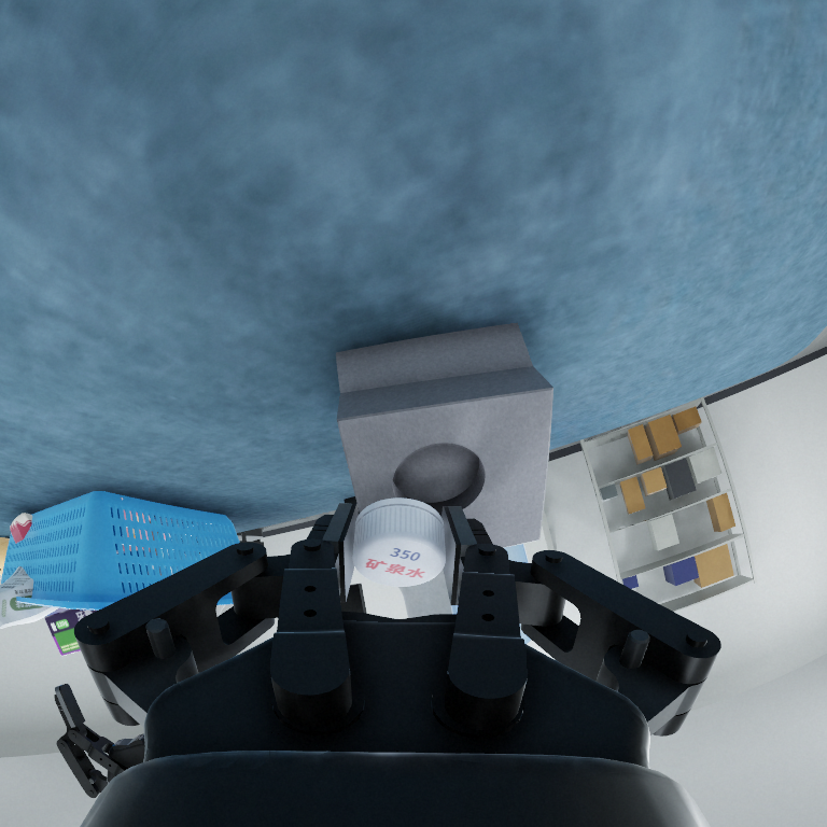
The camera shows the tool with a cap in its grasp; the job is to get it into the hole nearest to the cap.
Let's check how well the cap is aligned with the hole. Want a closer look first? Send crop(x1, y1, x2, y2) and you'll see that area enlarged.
crop(250, 350, 540, 640)
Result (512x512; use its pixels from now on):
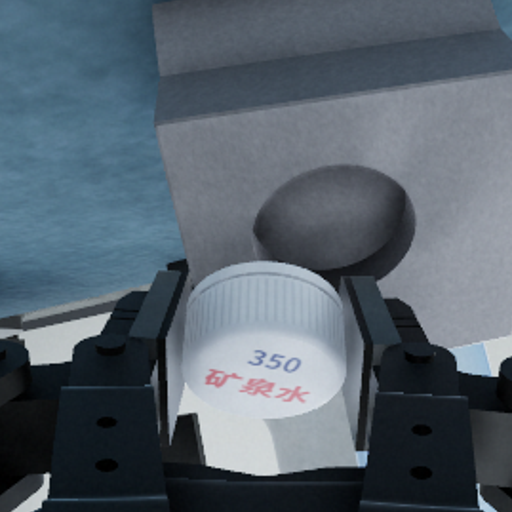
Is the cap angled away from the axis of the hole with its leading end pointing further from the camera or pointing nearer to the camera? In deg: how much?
Nearer, 5°
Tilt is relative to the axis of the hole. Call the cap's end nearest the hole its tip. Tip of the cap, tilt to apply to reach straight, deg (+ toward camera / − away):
-5°
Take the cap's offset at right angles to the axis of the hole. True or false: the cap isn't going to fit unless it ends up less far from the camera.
True
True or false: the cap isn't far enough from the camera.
False
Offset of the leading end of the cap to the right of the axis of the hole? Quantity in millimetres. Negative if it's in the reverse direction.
-18.4
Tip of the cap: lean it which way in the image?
Left
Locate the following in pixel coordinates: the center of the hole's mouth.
(335, 234)
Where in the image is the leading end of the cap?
(264, 314)
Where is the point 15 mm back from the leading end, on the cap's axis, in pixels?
(263, 371)
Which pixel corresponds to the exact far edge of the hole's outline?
(343, 294)
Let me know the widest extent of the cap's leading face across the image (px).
156 px
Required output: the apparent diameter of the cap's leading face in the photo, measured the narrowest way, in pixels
99 px
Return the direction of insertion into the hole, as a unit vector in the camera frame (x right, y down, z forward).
[-0.10, -0.47, 0.88]
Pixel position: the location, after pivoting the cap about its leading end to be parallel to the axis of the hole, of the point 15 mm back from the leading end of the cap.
(270, 366)
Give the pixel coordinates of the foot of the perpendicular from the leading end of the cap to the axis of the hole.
(350, 293)
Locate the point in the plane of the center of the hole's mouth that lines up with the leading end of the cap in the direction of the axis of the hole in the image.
(258, 254)
